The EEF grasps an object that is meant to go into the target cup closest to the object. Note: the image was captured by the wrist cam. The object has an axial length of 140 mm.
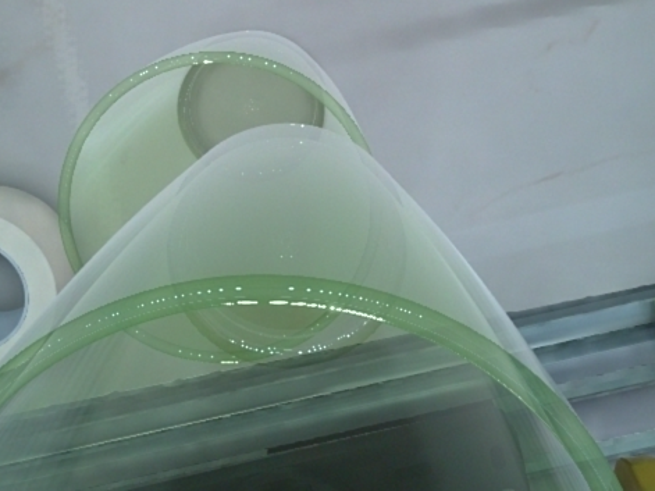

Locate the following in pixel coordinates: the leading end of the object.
(287, 239)
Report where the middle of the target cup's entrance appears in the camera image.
(219, 213)
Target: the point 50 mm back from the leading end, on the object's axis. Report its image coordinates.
(283, 318)
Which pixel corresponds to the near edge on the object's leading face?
(310, 124)
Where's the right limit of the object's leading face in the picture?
(404, 260)
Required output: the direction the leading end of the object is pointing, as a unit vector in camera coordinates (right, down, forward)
[0.00, -0.16, 0.99]
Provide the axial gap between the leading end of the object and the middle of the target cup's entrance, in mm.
4.2 mm
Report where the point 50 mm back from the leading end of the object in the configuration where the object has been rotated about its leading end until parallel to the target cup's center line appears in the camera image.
(281, 323)
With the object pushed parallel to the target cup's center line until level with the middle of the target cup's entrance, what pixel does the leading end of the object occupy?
(288, 233)
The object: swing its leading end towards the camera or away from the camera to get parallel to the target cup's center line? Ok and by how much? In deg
towards, 1 degree
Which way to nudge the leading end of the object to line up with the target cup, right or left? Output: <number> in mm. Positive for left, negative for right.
18.2
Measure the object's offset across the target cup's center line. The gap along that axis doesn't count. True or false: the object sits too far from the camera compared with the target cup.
True
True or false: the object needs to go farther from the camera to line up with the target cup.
False
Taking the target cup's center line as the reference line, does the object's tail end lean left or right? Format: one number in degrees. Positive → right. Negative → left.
0
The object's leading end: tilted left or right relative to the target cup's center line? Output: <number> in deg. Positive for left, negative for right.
0
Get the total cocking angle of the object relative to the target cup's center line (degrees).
1 degree
